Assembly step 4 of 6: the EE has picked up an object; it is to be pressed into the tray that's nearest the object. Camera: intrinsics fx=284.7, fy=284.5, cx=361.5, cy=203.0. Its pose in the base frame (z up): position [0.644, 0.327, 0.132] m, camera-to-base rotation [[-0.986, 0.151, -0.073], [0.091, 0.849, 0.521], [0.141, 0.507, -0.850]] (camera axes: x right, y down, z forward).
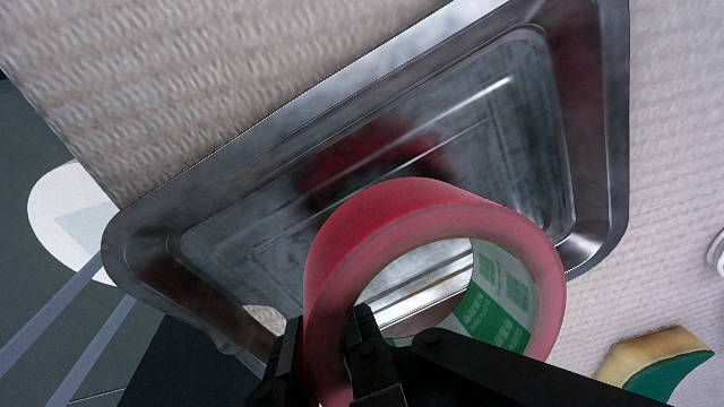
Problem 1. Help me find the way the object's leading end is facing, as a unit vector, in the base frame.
[0.08, 0.25, -0.96]
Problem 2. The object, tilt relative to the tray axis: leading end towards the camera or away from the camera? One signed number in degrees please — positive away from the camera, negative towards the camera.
13.1
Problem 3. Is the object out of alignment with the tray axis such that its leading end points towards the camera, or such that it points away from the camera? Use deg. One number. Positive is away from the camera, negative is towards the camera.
13.1
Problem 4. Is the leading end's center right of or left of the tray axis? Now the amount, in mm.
1 mm left
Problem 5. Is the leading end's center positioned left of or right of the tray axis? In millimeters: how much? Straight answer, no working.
1 mm left
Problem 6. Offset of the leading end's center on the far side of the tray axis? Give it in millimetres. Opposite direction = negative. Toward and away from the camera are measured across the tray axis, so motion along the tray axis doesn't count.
2
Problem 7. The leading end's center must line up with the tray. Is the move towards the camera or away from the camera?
towards
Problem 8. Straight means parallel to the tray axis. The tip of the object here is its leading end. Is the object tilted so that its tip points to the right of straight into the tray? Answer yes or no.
no
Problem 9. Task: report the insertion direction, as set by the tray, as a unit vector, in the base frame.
[0.00, 0.00, -1.00]
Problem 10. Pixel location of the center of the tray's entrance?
[398, 251]
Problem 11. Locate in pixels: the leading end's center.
[405, 275]
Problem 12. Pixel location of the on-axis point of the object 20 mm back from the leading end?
[420, 297]
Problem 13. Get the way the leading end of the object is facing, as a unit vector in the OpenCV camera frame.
[-0.19, -0.26, 0.95]
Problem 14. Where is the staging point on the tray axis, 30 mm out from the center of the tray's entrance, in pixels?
[415, 293]
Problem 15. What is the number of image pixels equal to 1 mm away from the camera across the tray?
1.3
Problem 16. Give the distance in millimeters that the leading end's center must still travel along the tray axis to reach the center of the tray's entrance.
16 mm
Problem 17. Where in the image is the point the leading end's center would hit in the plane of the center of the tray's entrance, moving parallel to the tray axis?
[397, 254]
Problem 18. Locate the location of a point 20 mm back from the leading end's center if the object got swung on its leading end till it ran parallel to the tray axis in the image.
[417, 307]
